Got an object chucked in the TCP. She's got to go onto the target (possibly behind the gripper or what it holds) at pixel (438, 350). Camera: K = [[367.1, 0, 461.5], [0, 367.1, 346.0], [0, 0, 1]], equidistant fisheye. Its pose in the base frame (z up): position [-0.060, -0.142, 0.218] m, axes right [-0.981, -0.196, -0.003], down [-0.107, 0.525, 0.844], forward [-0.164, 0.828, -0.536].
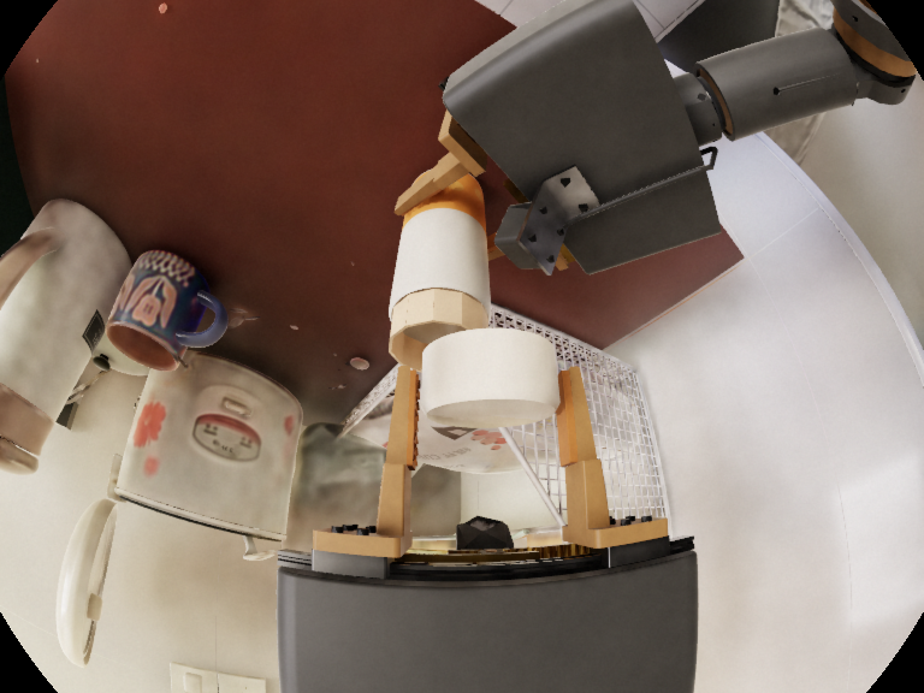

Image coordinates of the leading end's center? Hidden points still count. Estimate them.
(488, 357)

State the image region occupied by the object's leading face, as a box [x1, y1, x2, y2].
[422, 328, 554, 378]

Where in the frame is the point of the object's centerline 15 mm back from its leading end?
(490, 394)

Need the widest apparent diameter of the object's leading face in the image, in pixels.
132

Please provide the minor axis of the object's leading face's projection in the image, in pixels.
50

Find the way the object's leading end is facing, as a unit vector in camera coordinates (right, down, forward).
[-0.01, -0.92, 0.40]

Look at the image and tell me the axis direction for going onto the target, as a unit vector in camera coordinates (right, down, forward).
[0.00, -0.84, 0.54]

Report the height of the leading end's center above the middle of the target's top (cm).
1.8

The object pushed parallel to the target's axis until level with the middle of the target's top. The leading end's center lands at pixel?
(487, 320)

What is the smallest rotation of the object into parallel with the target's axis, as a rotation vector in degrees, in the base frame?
[9, 2, 0]

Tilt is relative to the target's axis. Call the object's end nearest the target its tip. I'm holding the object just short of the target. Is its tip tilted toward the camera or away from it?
Toward the camera.

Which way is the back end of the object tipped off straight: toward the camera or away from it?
The back end is tipped away from the camera.

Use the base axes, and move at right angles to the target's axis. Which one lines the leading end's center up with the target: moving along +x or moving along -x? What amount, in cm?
1.7 cm +x

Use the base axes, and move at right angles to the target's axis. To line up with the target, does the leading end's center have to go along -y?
No

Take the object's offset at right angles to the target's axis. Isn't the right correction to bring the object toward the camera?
No
